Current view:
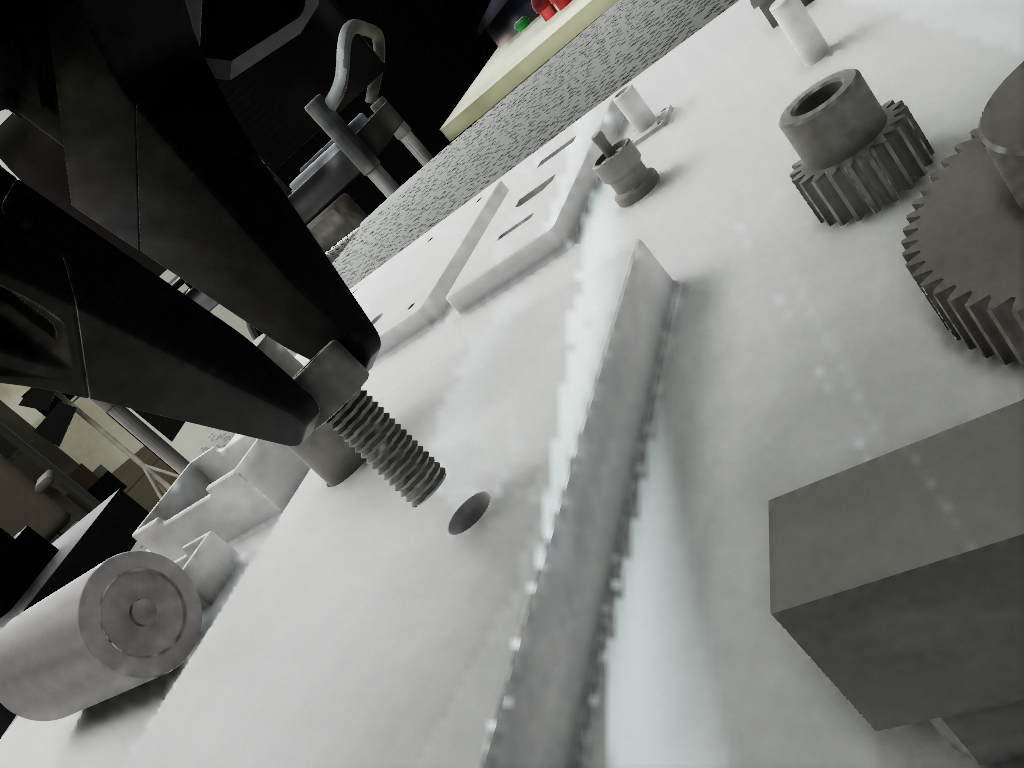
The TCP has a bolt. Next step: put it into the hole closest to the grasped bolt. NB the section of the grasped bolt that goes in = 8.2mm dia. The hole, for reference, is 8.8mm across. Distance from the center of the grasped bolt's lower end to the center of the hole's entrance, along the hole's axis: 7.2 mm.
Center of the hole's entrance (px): [468, 512]
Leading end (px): [430, 489]
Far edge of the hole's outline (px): [461, 504]
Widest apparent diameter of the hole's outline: 54 px
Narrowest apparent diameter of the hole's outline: 22 px
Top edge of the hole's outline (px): [487, 492]
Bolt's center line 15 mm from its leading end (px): [365, 425]
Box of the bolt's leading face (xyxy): [412, 471, 448, 508]
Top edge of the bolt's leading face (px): [448, 471]
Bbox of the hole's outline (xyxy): [448, 491, 489, 533]
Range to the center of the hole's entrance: 14.4 cm
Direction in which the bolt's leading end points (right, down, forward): [0.68, 0.71, 0.20]
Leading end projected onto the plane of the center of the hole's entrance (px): [459, 517]
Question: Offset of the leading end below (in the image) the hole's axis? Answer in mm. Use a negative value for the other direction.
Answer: 1.7
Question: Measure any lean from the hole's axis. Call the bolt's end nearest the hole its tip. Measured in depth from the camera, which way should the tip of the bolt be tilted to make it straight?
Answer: Away from the camera
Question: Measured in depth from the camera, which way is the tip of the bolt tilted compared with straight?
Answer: Toward the camera
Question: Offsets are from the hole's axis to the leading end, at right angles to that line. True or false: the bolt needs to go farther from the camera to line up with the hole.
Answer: False
